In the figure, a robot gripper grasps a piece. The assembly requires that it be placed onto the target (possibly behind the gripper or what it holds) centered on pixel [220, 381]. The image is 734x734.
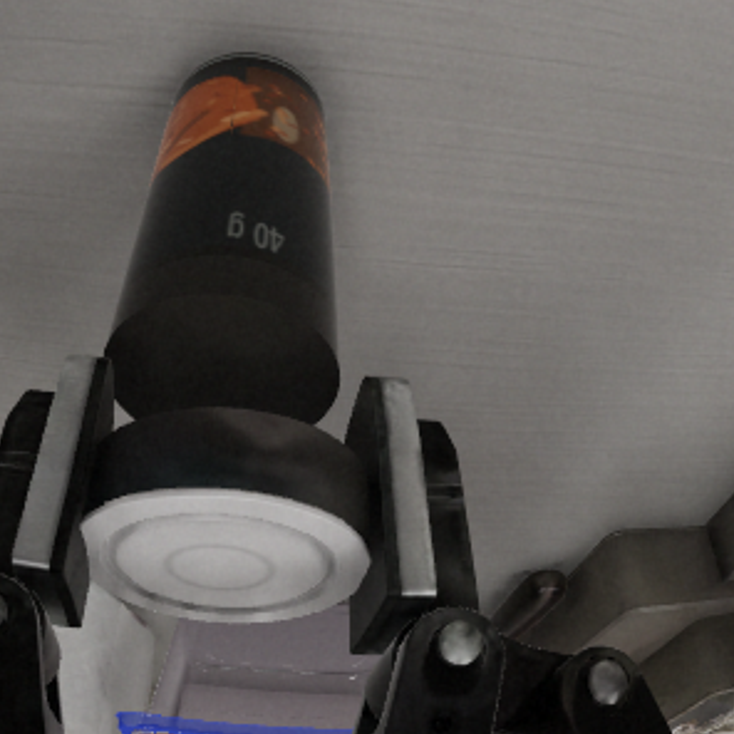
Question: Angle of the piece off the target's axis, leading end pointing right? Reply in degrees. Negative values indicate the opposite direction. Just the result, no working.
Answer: -1
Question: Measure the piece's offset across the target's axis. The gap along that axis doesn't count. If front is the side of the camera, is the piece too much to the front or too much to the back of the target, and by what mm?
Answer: Too much to the front, 3.8 mm.
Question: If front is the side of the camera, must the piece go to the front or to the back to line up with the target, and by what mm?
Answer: To the back, 3.8 mm.
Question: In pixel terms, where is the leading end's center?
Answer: (226, 491)
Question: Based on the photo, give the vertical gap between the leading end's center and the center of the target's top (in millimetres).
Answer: 24.0 mm
